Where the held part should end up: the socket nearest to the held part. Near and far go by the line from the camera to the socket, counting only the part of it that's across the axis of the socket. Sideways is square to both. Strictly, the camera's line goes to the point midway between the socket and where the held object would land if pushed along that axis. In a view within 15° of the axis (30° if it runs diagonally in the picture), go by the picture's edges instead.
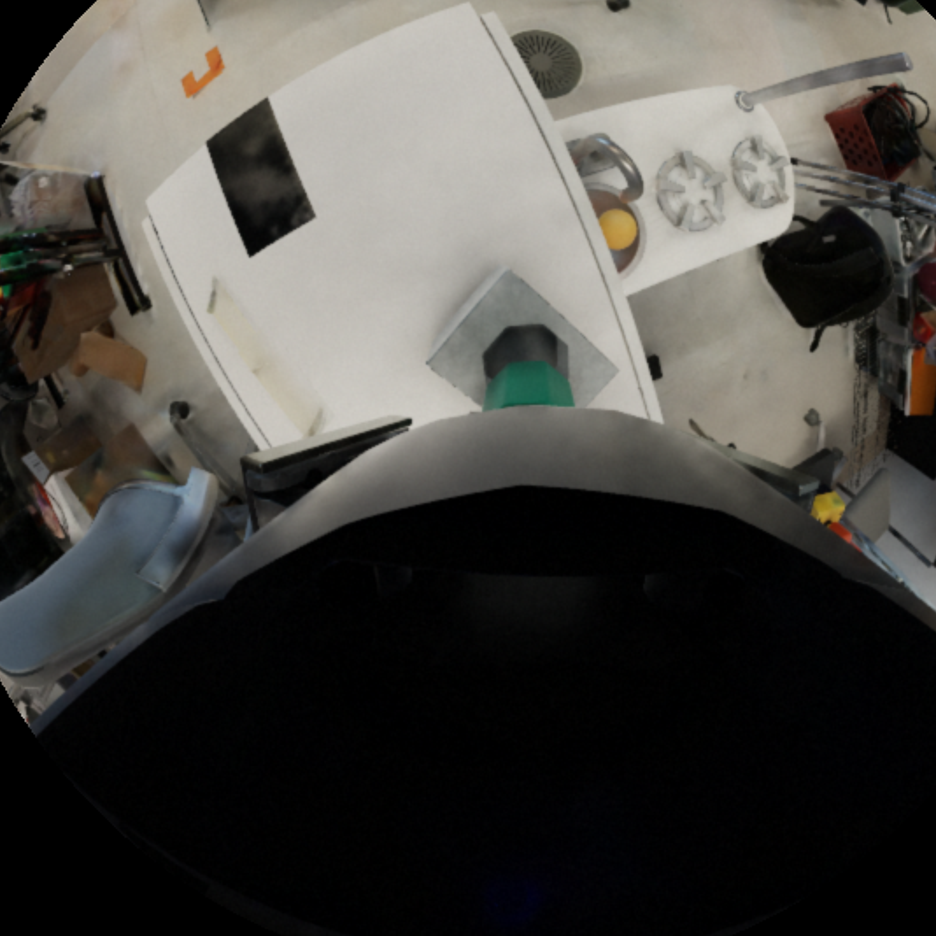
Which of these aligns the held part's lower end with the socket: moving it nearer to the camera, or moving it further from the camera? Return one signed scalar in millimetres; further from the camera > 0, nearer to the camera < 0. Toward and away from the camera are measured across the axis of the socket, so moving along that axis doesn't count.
-12.6

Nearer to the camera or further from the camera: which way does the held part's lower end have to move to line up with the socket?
nearer

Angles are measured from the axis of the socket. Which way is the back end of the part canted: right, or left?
It's canted left.

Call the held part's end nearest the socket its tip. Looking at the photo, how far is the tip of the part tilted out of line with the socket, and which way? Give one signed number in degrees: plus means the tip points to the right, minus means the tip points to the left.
10°

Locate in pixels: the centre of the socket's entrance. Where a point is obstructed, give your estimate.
(526, 367)

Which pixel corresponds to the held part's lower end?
(528, 398)

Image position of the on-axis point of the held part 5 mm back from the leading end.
(528, 403)

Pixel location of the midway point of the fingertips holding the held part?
(529, 435)

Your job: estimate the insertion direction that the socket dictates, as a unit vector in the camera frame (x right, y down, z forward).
[-0.11, -0.38, 0.92]

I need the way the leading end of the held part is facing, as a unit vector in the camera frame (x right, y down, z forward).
[0.04, -0.47, 0.88]

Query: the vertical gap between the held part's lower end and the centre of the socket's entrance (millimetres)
5.3 mm

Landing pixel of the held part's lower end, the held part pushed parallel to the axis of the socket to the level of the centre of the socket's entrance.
(527, 394)

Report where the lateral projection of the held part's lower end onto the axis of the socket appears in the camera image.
(528, 370)

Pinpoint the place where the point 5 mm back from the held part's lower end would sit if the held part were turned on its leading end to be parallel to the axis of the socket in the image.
(530, 402)

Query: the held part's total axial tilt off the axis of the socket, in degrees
10 degrees
